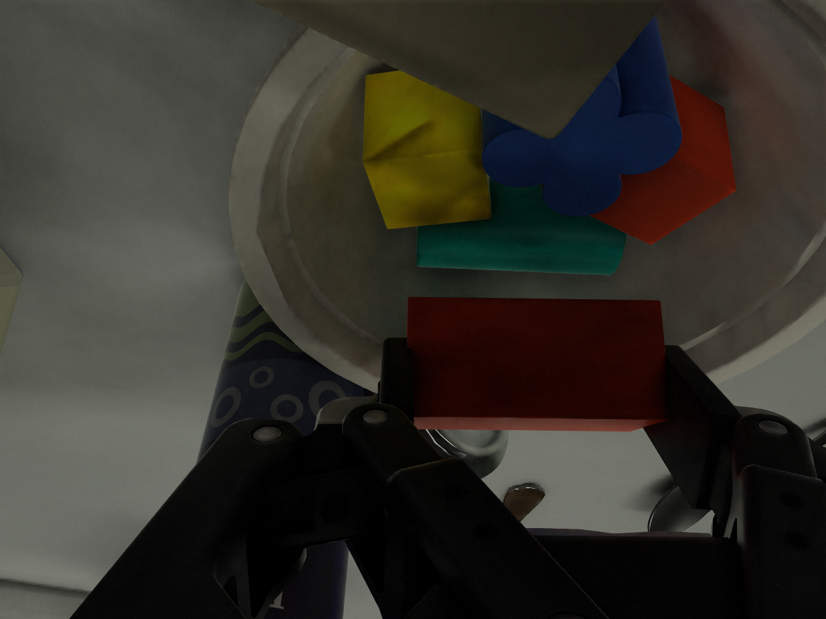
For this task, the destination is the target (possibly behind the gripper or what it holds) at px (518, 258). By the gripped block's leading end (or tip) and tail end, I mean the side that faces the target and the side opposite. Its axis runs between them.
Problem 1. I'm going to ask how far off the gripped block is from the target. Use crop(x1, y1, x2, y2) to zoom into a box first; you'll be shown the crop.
crop(400, 150, 770, 520)
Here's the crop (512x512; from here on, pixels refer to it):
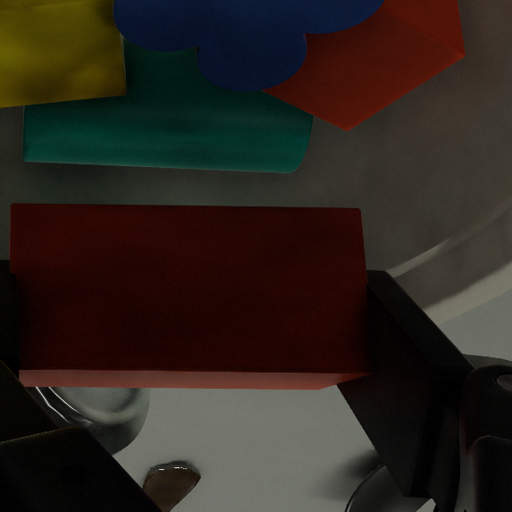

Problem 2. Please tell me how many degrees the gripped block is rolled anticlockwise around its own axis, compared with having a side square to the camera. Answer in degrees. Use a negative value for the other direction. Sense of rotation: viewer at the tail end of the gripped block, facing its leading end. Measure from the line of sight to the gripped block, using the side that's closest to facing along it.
-10

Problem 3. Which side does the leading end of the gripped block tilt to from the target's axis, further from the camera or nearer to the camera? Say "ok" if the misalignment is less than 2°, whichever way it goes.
nearer

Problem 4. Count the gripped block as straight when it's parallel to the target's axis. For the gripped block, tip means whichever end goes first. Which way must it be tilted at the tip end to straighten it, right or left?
left

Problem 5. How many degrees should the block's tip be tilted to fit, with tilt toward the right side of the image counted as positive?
-3°

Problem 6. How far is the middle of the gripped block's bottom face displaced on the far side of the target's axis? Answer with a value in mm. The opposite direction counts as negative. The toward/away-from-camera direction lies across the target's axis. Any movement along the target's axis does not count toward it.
-9.1

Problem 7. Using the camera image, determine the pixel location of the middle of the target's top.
[164, 149]

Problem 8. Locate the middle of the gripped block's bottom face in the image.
[171, 226]

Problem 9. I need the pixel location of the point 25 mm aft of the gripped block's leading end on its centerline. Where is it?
[176, 363]

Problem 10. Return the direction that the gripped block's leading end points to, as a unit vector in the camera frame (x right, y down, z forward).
[0.01, -0.96, 0.26]

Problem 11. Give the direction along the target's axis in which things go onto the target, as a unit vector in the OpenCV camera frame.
[0.03, -0.77, 0.64]

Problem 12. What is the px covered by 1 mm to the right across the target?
4.8

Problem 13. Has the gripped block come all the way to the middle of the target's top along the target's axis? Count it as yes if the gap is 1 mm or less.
no

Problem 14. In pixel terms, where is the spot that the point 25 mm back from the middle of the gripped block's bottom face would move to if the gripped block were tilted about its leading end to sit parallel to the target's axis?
[182, 342]
